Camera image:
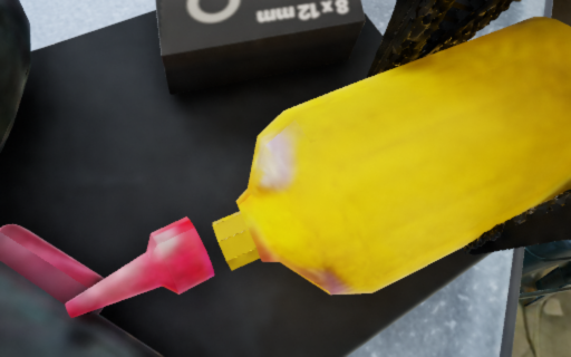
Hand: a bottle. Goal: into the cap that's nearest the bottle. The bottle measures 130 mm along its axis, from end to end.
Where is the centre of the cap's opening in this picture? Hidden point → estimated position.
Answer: (199, 246)

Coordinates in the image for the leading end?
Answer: (222, 246)

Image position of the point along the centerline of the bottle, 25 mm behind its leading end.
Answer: (299, 212)

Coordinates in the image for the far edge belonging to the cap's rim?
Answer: (196, 248)

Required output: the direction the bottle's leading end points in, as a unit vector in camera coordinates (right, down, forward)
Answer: [-0.91, 0.38, -0.13]

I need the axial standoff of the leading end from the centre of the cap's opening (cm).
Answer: 0.5

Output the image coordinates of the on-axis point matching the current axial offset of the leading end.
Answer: (215, 239)

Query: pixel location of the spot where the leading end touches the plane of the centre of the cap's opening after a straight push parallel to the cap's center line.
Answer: (205, 254)

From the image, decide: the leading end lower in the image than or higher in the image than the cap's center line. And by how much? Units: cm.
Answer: 0.3 cm lower

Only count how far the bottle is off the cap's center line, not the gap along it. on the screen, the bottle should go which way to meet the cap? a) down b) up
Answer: b

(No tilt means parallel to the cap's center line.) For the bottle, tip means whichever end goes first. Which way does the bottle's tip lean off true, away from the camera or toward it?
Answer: Away

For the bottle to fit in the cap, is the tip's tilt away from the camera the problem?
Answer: Yes

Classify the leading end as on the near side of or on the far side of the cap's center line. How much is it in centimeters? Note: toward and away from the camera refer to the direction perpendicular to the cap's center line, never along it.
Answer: Hard to tell from this view: somewhere between 0.9 cm to the near side and 0.3 cm to the far side. A closer look or another angle would help.

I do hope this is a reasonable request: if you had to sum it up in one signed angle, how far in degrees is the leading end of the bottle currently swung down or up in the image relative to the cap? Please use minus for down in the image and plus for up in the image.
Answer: +2°

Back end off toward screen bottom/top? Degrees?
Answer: Toward screen bottom, 2°
